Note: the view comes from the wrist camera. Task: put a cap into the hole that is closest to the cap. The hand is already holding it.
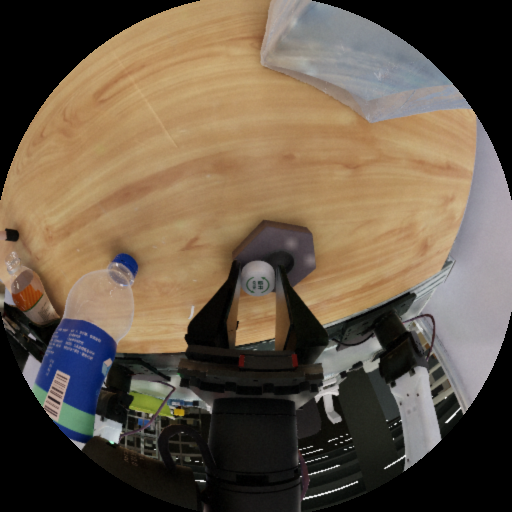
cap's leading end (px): [258, 274]
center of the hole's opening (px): [278, 265]
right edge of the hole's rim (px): [294, 260]
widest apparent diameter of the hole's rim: 34 px
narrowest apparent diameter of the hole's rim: 25 px
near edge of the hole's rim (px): [274, 252]
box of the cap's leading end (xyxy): [241, 260, 274, 286]
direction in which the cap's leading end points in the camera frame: [0.02, -0.54, 0.84]
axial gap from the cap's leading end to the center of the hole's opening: 4 mm
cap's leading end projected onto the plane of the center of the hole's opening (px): [257, 271]
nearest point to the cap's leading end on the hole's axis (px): [279, 268]
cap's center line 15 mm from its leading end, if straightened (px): [260, 285]
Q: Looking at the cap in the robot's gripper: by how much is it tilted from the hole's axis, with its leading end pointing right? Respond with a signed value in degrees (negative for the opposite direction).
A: 8.3
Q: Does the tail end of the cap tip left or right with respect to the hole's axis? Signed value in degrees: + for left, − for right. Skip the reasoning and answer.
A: 8.3
